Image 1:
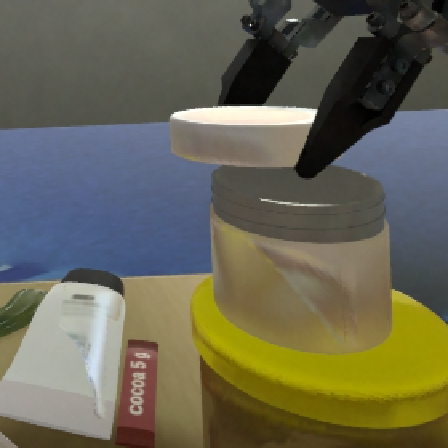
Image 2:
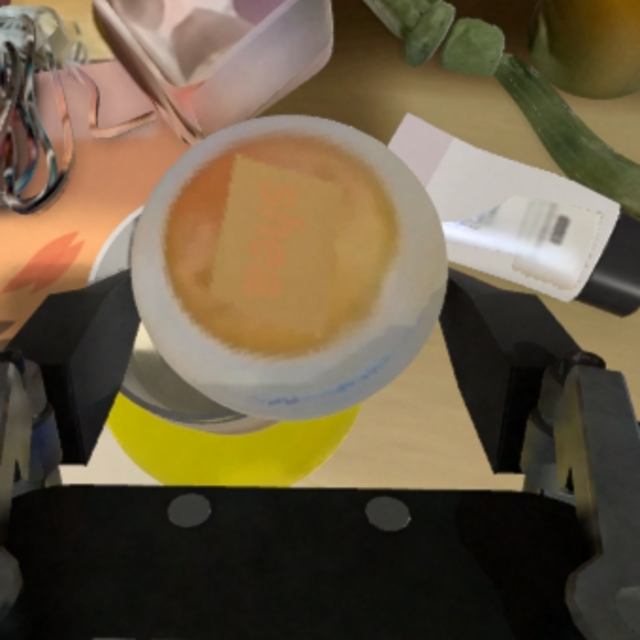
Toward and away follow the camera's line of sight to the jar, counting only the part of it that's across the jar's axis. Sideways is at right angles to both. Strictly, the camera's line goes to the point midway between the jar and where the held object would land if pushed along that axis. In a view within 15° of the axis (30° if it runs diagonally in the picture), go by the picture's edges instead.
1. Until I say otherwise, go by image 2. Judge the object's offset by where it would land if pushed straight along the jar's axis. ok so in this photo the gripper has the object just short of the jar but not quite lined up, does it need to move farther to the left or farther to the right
farther to the left
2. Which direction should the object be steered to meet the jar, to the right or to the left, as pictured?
It should be steered to the left.
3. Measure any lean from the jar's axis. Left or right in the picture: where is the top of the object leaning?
Right
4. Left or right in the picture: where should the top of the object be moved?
Left
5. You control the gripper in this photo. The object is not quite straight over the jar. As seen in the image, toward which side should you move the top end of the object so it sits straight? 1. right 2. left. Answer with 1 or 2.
2
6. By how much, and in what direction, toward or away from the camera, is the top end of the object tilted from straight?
3° toward the camera
